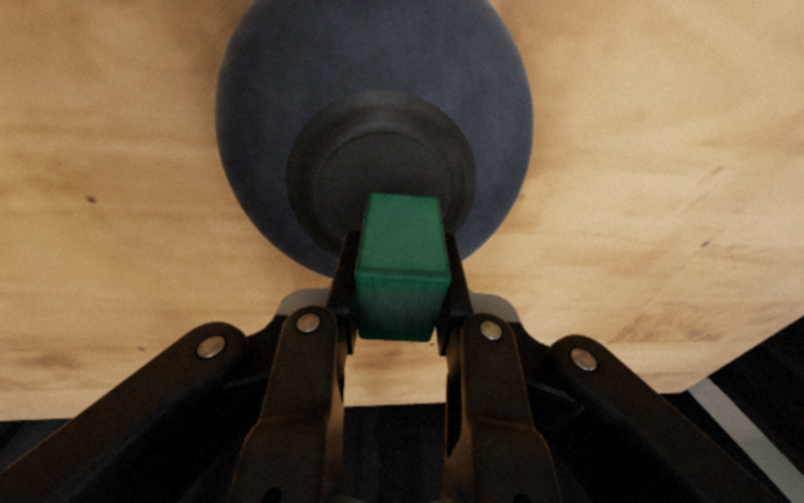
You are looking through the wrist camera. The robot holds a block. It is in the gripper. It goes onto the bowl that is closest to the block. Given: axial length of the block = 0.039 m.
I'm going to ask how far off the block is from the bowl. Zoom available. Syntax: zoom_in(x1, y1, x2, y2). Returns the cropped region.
zoom_in(250, 30, 620, 400)
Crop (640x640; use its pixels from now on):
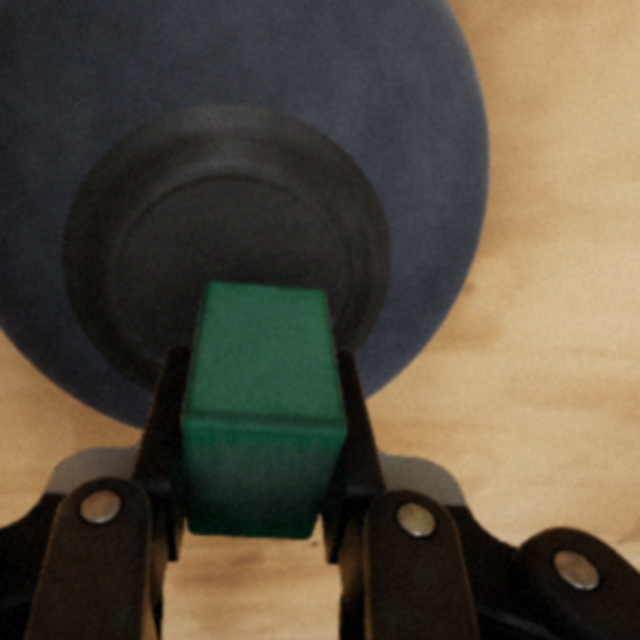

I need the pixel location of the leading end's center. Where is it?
[259, 347]

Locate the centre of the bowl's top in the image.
[232, 294]

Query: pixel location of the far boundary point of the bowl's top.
[244, 398]

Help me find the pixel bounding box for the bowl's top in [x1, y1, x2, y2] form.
[90, 145, 366, 397]

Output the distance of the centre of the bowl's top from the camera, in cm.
11.6 cm

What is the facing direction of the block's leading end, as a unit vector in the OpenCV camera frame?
[0.01, -0.70, 0.71]

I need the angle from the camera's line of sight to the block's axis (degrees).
40.4 deg

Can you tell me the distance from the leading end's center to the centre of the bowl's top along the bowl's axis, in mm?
12.1 mm

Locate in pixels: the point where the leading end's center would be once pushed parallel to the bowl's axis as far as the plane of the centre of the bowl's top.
[255, 320]

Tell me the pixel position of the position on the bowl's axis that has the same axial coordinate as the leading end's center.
[233, 319]

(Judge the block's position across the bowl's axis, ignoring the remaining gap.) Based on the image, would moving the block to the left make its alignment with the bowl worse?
No

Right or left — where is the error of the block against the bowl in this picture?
Right

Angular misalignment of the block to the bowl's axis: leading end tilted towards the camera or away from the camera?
towards

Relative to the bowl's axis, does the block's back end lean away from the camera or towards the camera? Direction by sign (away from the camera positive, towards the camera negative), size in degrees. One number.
+6.0

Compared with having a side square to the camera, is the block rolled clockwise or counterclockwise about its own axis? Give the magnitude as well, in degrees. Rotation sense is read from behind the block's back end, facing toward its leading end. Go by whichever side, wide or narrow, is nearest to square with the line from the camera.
clockwise, 3.9 deg

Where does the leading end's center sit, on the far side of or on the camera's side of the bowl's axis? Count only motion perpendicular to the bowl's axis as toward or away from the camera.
far side

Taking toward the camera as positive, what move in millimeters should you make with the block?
8.0 mm

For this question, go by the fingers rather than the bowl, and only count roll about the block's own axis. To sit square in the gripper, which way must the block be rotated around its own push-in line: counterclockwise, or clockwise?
It must be rotated counterclockwise, by 1.8 degrees.

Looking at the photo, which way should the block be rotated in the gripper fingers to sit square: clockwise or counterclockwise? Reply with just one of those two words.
counterclockwise
